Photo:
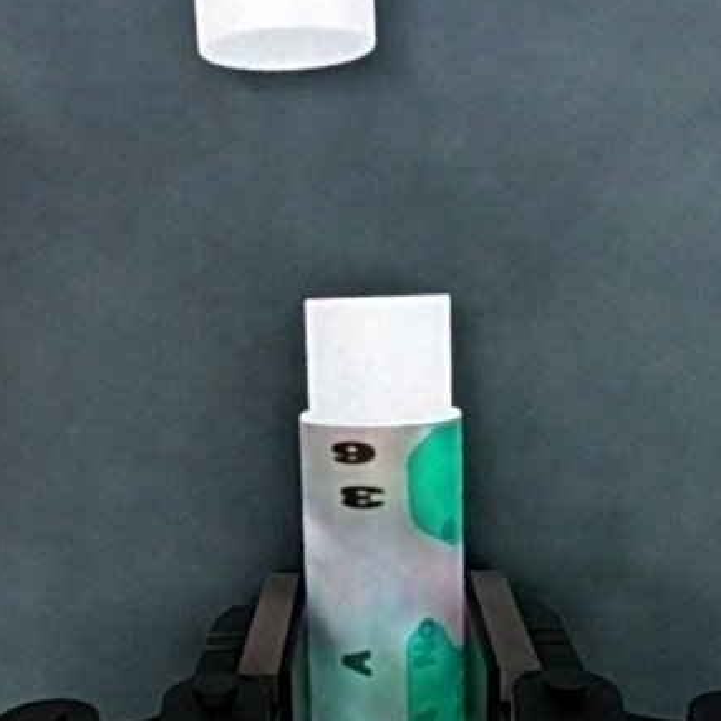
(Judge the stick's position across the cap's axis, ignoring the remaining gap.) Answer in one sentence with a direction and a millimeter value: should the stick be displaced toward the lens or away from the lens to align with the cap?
It should be displaced 1 mm toward the lens.
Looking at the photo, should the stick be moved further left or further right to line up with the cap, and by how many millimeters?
Further left, 11 mm
